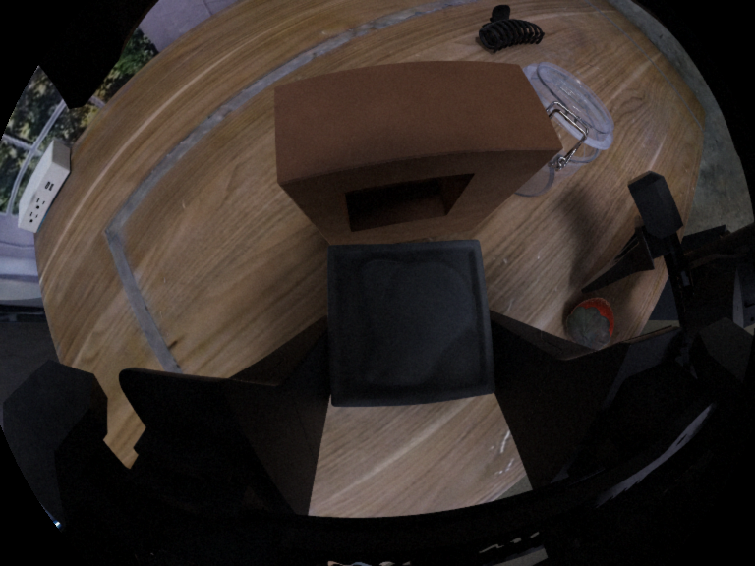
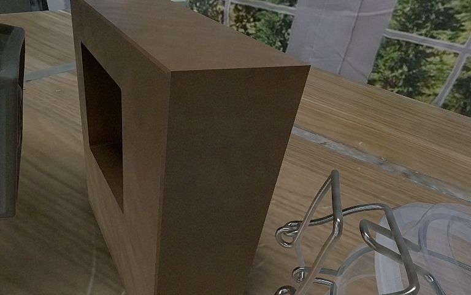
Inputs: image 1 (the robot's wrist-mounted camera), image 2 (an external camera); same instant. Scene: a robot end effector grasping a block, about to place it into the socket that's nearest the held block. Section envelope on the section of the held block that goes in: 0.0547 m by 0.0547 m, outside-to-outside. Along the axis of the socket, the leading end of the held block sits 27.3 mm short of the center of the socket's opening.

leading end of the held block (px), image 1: (400, 263)
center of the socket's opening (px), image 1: (403, 206)
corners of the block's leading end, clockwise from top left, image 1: (326, 243), (480, 237), (447, 277), (346, 282)
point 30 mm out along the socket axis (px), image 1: (416, 267)
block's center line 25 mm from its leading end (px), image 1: (404, 320)
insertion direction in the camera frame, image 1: [-0.18, -0.98, 0.08]
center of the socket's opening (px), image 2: (101, 125)
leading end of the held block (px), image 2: (21, 117)
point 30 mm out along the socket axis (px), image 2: (17, 136)
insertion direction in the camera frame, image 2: [0.81, -0.18, 0.56]
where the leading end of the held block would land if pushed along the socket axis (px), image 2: (96, 109)
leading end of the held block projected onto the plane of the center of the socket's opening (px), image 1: (388, 205)
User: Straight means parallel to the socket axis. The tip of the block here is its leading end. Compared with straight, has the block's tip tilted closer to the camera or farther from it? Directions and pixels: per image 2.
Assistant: Closer to the camera.
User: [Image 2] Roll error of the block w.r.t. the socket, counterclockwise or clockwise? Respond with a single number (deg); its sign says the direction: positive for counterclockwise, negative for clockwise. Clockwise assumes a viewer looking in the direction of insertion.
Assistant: -1
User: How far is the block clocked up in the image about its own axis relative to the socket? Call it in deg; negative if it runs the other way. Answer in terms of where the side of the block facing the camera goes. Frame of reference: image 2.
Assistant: -1
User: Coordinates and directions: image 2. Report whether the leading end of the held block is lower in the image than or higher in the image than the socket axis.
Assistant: higher
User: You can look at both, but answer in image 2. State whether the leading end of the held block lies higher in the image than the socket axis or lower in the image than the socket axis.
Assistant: higher
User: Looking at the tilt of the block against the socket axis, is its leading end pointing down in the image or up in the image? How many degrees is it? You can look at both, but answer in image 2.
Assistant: 12° down
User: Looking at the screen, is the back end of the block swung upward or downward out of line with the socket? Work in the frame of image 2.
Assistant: upward
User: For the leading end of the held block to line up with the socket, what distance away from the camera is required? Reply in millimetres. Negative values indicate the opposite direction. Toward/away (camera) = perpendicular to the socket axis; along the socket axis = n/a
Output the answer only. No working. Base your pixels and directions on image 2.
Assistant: -4.2
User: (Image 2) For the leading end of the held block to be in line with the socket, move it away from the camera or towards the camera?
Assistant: towards
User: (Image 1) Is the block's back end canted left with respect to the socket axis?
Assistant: yes
